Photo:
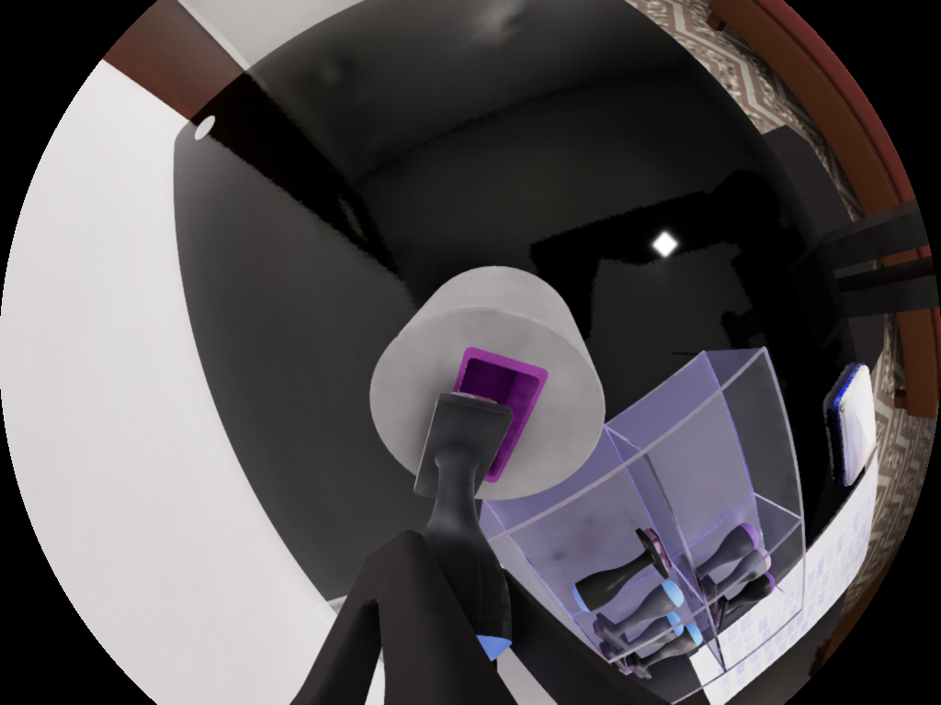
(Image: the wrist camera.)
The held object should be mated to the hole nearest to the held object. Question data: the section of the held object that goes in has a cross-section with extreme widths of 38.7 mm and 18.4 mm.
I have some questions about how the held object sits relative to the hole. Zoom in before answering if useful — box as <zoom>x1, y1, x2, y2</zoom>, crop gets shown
<zoom>240, 290, 590, 640</zoom>
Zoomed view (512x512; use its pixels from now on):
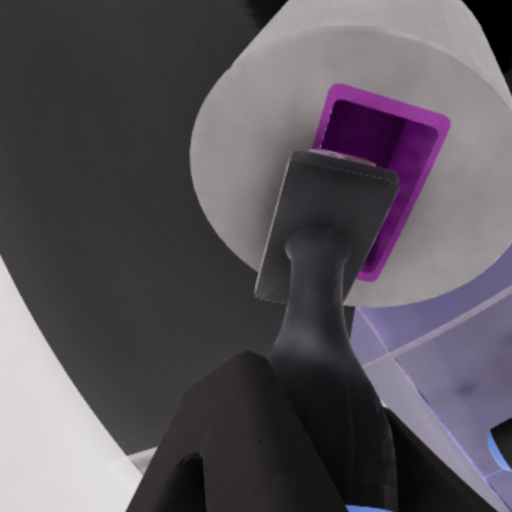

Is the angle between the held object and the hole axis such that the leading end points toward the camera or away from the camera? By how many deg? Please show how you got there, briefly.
If it were straight, the held object would be seen about 42° from end-on
It's seen about 45° from end-on
Its back end leans 45 - 42 = 3° away from the camera, so its leading end points toward the camera
=> toward, 3°

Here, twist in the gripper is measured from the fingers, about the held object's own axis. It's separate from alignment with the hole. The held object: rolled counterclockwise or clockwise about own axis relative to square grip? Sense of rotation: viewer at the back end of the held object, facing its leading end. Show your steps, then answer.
Across its leading end, its midline runs from (289, 211) to (350, 223)
Square in the fingers, that would run from (296, 200) to (342, 233)
So it's rolled about 30° counterclockwise
=> counterclockwise

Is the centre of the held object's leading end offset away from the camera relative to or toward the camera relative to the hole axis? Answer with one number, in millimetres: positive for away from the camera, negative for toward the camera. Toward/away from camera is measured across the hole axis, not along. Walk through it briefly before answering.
Leading end at (320, 217), hole at (356, 198)
Gap along the axis ≈ 2.5 mm
Pushed straight in, it lands at (322, 209)
Its miss has a component of 18.3 px away from the camera
Scale that way ≈ 3.87 px/mm
Offset = 18.3 / 3.87 = 4.7 mm
=> 4.7

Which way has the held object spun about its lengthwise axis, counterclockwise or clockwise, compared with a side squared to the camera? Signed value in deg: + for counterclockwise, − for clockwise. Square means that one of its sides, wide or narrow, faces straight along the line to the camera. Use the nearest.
-12

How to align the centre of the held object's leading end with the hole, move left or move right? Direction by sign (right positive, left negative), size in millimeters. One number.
6.1

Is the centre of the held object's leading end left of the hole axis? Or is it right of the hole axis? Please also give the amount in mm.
left, 6.1 mm

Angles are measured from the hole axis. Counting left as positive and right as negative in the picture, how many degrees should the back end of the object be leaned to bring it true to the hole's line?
8°

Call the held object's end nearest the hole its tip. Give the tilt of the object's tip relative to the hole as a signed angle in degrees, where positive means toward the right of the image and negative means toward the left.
-8°
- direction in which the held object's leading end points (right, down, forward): [0.01, -0.49, 0.87]
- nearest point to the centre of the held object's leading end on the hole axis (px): (355, 206)
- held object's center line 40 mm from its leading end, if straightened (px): (272, 400)
